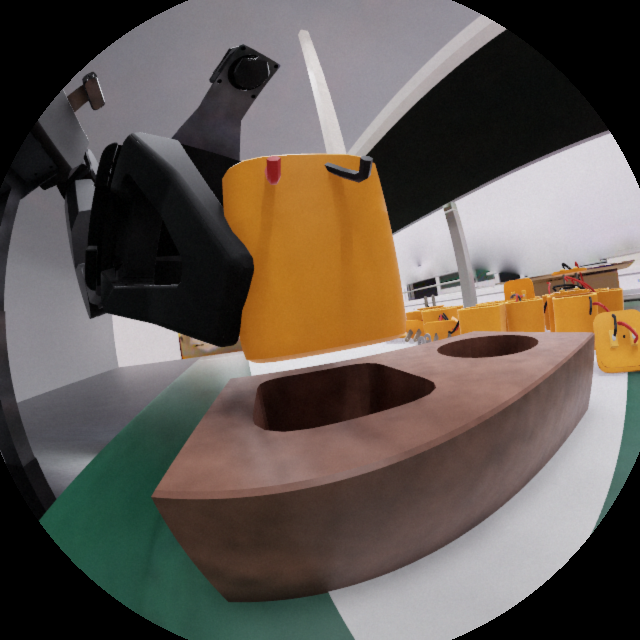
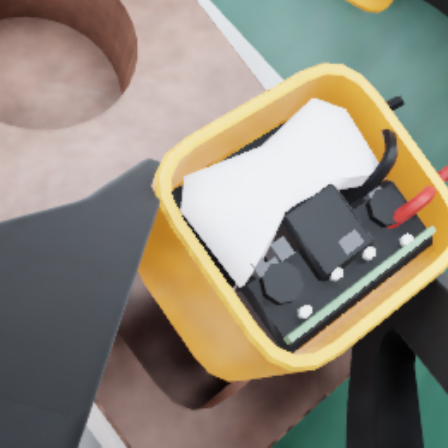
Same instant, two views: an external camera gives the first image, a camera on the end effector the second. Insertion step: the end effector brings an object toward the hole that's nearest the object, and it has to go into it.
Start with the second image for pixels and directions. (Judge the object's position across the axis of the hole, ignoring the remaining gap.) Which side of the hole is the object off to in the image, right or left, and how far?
Right, 3.0 mm
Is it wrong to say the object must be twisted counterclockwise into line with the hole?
No
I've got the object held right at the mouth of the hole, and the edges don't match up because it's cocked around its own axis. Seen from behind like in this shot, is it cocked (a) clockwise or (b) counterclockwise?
a
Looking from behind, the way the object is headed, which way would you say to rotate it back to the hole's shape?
Counterclockwise.
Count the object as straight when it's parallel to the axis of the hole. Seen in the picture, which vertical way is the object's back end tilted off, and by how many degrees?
Down, 2°
